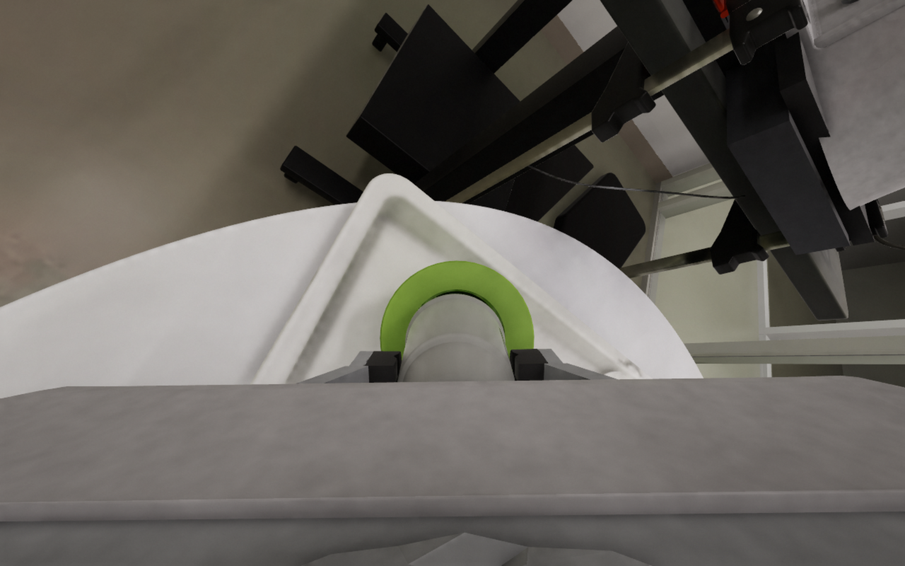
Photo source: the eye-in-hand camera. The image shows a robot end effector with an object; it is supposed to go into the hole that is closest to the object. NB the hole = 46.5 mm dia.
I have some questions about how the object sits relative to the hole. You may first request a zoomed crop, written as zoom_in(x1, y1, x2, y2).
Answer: zoom_in(360, 220, 570, 430)
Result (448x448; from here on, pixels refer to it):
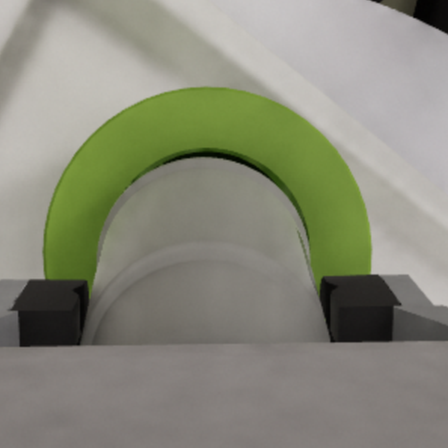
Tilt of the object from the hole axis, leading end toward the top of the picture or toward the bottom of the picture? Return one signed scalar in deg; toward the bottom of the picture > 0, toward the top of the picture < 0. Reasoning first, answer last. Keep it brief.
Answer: Leading end at (203,259)
30 mm back along its center line: (204,313)
If it were straight, that would be at (202,277)
The difference has a component of 36.3 px toward the bottom of the picture
At about 5.65 px/mm, that's 36.3 / 5.65 = 6.4 mm
Its rear end leans asin(6.4 / 30) = 12° that way, so its leading end points toward the top of the picture
So: -12
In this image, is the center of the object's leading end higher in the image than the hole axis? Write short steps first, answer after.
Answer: Leading end at (203,259), hole at (207,250)
Gap along the axis ≈ 6.9 mm
Pushed straight in, it lands at (203,256)
Its miss has a component of 6.0 px toward the bottom of the picture
Scale that way ≈ 4.45 px/mm
Offset = 6.0 / 4.45 = 1.3 mm
So: No
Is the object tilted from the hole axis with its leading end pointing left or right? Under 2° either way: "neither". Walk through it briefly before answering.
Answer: Leading end at (203,259)
30 mm back along its center line: (204,313)
If it were straight, that would be at (202,277)
The difference has a component of 1.7 px right
At about 5.59 px/mm, that's 1.7 / 5.59 = 0.3 mm
Its rear end leans asin(0.3 / 30) = 1° that way, so its leading end points left
So: neither
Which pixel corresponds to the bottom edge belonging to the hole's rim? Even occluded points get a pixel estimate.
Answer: (207,355)
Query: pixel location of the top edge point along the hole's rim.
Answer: (206,147)
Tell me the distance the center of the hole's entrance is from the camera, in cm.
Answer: 17.7 cm
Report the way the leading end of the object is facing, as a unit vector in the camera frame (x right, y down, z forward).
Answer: [0.00, -0.16, 0.99]
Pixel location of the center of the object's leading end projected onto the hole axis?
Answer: (207,253)
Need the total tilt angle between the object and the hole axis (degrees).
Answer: 12
